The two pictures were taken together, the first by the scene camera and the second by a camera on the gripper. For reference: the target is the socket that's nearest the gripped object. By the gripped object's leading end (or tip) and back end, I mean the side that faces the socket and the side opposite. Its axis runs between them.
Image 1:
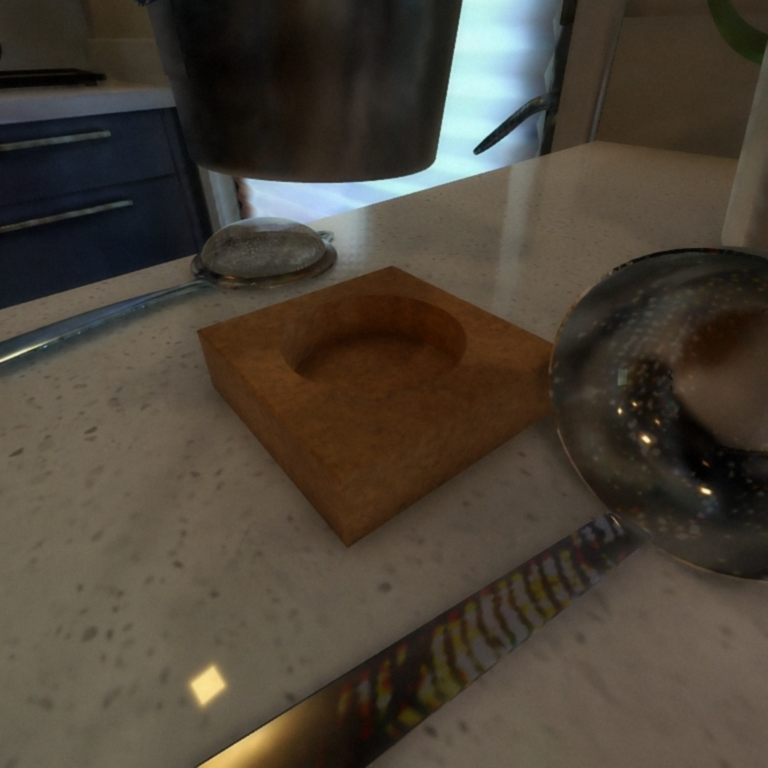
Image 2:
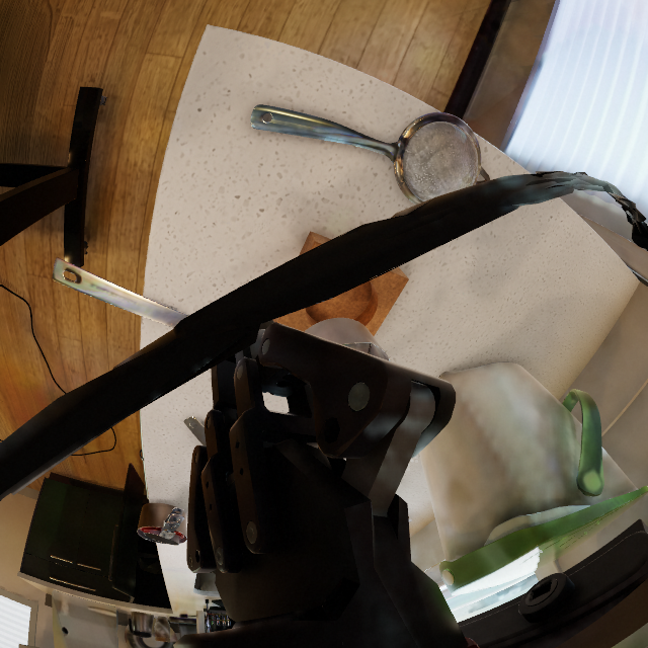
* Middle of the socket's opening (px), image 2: [342, 306]

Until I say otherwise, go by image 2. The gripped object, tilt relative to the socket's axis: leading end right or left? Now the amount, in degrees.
2 deg left
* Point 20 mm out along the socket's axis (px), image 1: [371, 275]

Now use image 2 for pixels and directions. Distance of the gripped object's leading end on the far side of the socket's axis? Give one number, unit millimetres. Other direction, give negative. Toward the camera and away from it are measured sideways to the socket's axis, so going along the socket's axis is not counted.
-8

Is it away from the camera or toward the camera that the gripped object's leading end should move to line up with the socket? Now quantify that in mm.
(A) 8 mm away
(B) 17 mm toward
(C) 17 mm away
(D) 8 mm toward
A

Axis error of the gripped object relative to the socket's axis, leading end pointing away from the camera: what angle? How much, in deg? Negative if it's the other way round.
-2

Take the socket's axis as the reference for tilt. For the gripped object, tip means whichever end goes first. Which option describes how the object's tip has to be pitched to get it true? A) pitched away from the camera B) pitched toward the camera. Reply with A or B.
A

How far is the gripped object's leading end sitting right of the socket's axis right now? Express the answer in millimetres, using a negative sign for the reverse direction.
-17

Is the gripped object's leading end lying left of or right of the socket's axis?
Left
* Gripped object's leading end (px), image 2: [332, 351]
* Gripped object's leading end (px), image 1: [316, 158]
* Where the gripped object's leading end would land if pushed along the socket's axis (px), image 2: [318, 305]
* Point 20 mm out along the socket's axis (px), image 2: [348, 321]
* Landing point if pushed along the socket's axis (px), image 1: [335, 364]
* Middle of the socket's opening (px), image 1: [373, 336]
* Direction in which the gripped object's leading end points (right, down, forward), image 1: [-0.03, 0.82, 0.57]
